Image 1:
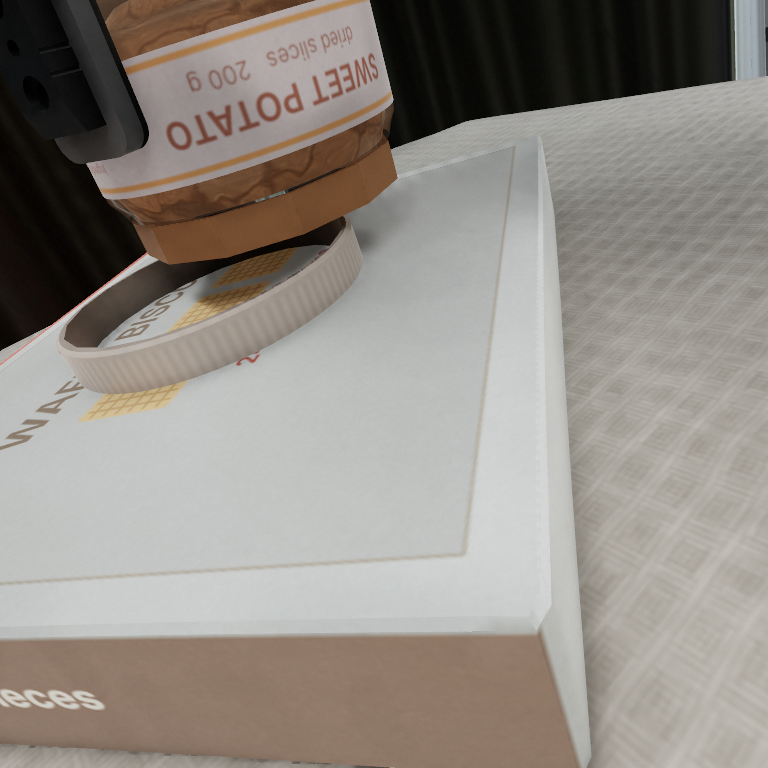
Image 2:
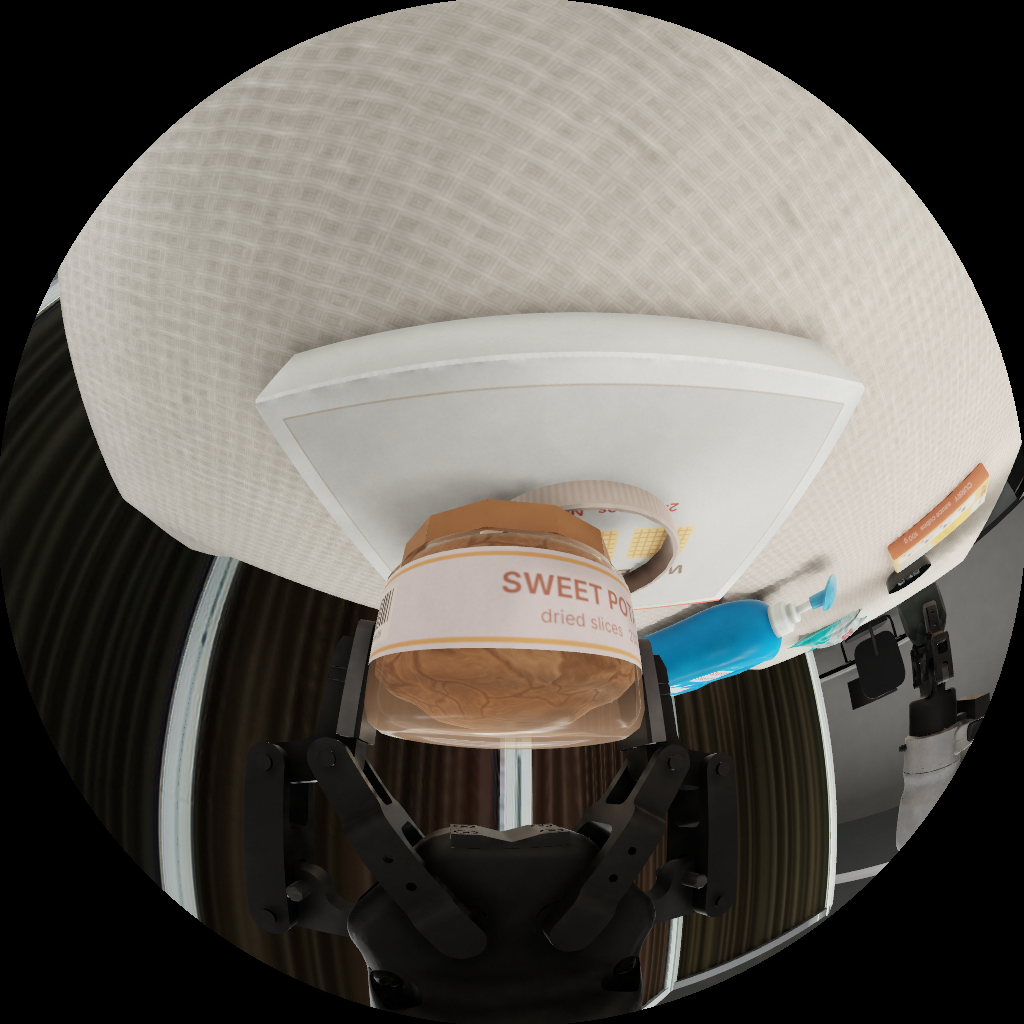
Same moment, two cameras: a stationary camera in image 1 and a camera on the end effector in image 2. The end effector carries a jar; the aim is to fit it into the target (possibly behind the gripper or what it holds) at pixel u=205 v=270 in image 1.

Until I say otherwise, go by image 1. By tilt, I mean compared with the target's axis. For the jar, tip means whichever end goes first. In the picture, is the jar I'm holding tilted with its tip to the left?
Yes

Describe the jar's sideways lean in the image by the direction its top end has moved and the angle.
Right, 2.1°

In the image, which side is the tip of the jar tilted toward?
Left

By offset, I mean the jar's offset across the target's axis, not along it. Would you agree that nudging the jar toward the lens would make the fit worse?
No

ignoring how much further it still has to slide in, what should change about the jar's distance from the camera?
make it closer

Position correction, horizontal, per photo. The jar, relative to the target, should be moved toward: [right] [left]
Left

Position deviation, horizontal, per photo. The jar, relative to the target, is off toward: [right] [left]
Right

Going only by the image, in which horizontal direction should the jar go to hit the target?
Leftward
